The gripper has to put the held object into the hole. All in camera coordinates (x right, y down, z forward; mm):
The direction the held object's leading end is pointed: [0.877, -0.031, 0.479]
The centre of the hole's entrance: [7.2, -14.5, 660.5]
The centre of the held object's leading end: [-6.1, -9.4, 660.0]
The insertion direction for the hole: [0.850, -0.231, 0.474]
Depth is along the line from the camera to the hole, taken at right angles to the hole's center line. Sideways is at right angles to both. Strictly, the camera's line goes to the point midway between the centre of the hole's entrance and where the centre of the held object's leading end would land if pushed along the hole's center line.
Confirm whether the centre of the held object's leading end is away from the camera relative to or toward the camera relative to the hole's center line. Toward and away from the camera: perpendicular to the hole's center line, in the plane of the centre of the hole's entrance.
away
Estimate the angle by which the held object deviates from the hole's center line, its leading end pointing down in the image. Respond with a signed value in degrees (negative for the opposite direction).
11.5
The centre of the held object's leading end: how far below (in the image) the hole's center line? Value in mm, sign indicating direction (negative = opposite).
1.6
